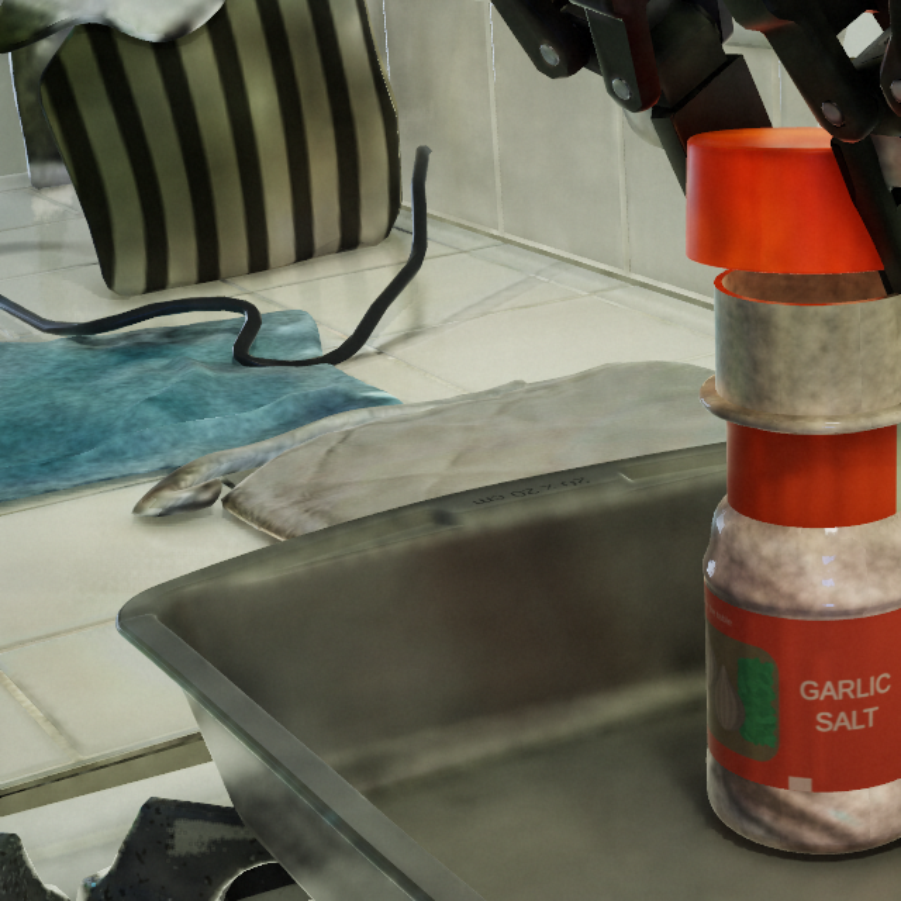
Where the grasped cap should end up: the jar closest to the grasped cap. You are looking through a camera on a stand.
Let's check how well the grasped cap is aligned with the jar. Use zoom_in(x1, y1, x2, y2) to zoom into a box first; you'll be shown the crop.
zoom_in(521, 40, 901, 420)
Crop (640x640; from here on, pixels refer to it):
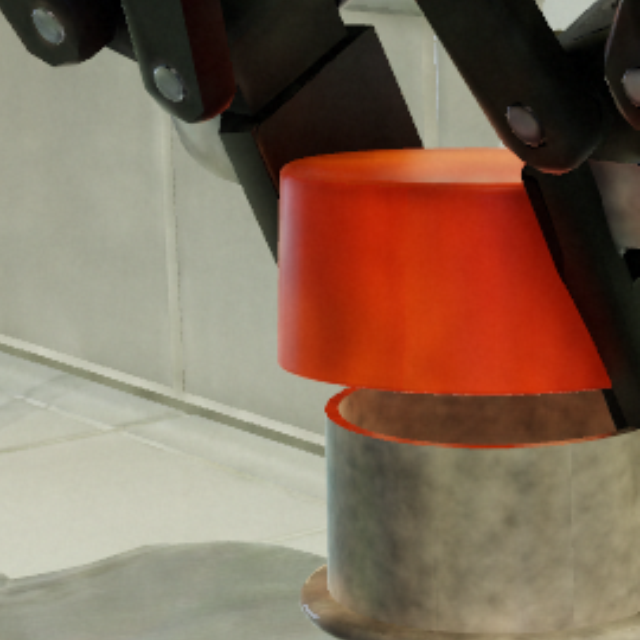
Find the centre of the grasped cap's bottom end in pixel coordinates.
(471, 365)
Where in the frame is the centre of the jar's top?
(497, 402)
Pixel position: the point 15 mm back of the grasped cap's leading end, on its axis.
(474, 232)
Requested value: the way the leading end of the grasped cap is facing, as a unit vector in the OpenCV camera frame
[0.01, 0.97, 0.23]
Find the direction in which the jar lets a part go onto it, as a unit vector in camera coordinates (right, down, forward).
[0.07, 0.95, 0.31]
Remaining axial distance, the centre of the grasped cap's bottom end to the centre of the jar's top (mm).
3.4 mm
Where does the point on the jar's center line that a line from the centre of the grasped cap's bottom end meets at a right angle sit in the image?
(497, 372)
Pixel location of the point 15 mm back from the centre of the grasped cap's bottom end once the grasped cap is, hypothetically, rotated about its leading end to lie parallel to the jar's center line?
(468, 234)
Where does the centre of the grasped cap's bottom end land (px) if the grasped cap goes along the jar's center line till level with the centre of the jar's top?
(471, 395)
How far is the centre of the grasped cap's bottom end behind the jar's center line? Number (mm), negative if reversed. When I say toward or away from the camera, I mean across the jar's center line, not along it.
+3.6
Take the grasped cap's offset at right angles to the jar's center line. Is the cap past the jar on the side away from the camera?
Yes
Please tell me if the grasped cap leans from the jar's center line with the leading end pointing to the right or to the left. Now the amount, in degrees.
3 deg left
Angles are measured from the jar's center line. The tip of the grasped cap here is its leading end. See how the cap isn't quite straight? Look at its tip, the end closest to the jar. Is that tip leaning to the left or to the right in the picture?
Left
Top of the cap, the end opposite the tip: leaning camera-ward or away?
Away
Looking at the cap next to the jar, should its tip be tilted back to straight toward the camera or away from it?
Its tip should be tilted back away from the camera.
